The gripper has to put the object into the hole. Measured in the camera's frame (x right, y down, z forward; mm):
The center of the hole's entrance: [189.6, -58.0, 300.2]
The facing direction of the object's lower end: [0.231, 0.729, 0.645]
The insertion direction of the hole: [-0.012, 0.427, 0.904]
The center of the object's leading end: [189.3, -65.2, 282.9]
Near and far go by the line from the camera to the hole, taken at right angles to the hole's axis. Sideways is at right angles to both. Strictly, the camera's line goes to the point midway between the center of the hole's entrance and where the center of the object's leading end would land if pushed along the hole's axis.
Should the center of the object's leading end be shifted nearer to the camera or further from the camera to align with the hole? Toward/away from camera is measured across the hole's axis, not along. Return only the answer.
further
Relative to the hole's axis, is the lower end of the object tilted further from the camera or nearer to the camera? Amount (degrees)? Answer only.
5.5° nearer
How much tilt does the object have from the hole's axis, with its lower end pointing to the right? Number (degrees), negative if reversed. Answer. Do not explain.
26.5
